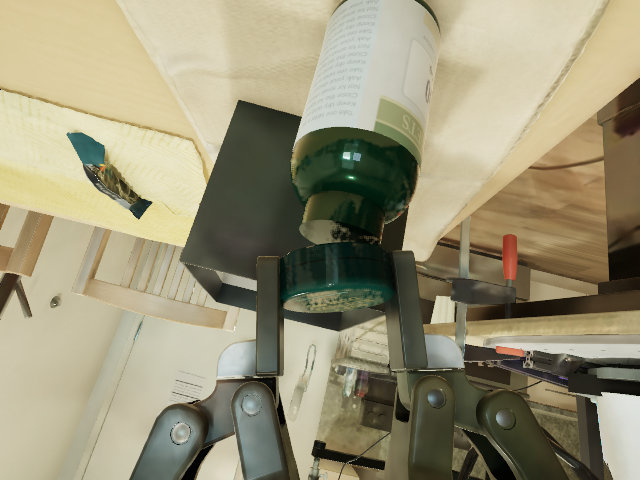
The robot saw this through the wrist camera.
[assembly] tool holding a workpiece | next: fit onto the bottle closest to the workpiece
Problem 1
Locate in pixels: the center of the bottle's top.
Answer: (339, 237)

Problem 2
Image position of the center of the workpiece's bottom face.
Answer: (333, 262)

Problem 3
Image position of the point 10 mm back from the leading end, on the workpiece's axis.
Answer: (335, 290)

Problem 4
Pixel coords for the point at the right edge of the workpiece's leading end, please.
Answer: (389, 258)

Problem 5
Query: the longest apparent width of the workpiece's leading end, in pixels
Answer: 114 px

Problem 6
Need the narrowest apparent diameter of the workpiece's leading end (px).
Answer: 35 px

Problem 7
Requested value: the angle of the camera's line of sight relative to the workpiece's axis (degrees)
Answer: 72°

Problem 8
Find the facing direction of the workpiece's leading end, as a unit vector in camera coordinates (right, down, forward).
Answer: [-0.07, -0.93, 0.36]

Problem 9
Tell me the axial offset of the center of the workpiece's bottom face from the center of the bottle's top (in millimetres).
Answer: 10.8 mm

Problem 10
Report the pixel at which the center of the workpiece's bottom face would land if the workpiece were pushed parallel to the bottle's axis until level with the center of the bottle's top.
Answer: (339, 233)

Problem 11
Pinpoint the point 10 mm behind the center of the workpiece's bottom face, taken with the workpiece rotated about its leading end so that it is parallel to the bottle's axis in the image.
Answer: (327, 289)

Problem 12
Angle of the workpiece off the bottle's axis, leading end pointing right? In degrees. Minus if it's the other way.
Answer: -17

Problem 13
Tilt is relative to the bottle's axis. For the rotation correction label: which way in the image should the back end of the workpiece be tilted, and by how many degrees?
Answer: Left, 17°

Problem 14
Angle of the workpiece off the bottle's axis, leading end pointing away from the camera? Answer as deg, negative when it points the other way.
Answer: 2

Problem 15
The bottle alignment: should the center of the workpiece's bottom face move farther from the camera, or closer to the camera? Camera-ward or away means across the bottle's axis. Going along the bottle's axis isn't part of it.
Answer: Farther
